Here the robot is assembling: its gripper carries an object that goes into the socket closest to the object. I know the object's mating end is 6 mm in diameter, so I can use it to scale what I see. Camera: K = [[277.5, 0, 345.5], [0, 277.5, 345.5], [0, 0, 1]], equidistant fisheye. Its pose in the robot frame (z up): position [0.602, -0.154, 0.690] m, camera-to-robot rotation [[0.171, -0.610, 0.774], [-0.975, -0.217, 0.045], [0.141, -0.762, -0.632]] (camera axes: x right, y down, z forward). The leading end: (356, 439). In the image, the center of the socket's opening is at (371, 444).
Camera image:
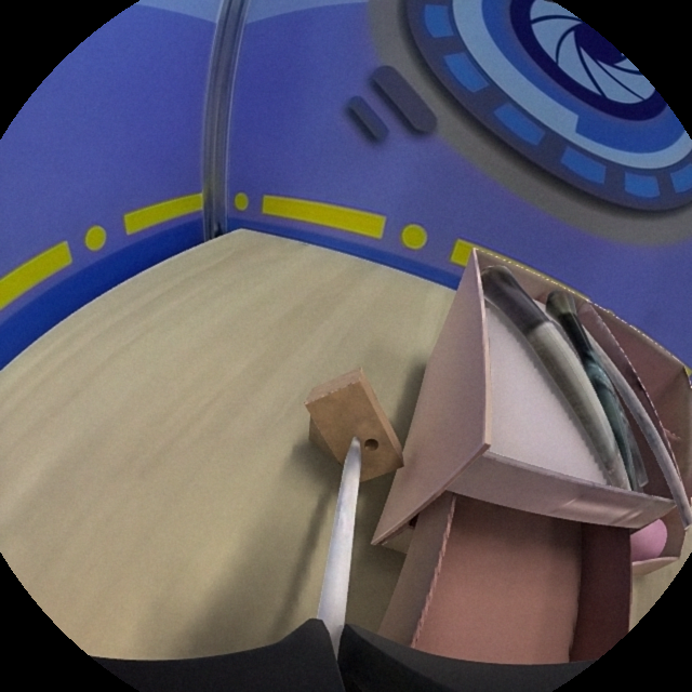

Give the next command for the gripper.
Tilt the object's tail end 7.1 degrees closer to the camera, pivoting on its leading end. Shift the object 7.0 mm right and 3.1 mm farther from the camera. Then push it straight in.
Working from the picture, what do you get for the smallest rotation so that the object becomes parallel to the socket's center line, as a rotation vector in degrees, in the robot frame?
[0, 7, -1]
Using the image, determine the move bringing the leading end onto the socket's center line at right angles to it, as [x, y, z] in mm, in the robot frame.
[-0.8, -7.4, -1.7]
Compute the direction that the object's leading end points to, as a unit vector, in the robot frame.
[0.95, 0.01, -0.32]
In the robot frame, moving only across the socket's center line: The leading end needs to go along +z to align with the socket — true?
No
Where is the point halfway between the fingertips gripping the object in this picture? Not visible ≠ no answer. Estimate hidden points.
(327, 640)
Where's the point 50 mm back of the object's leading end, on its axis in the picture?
(343, 534)
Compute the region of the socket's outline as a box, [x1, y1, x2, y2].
[364, 438, 378, 450]
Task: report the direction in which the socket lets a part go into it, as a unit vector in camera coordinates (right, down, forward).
[0.09, -0.21, 0.97]
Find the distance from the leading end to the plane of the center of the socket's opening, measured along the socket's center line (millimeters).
1.1 mm
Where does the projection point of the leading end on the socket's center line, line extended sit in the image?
(371, 446)
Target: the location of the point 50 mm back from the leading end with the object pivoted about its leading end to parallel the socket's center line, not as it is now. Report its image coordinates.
(345, 523)
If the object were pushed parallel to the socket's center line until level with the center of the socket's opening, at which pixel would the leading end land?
(356, 438)
